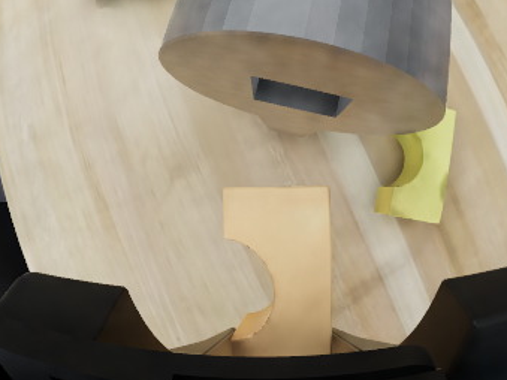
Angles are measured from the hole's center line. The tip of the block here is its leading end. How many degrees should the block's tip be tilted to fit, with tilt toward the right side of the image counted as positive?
13°
